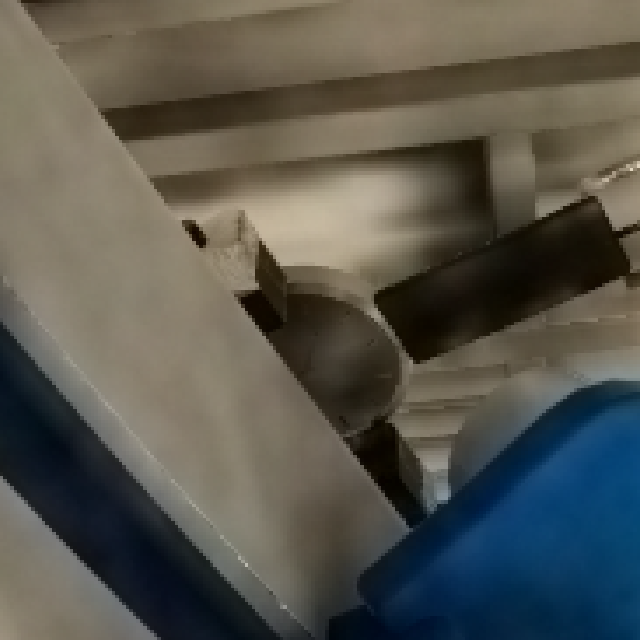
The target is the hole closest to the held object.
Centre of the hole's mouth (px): (323, 258)
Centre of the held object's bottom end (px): (311, 342)
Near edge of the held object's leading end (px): (321, 261)
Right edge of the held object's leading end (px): (408, 355)
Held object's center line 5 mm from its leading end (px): (308, 360)
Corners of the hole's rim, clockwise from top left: (132, 179), (487, 137), (504, 331), (180, 361)
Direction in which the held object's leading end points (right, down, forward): [0.19, -0.43, 0.88]
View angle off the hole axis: 31.8°
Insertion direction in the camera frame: [0.15, -0.42, 0.90]
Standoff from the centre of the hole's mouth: 31.3 mm
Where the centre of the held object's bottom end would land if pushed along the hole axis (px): (322, 249)
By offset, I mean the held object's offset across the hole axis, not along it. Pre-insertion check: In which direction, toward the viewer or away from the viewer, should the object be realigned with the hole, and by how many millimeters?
Away from the viewer, 2.2 mm
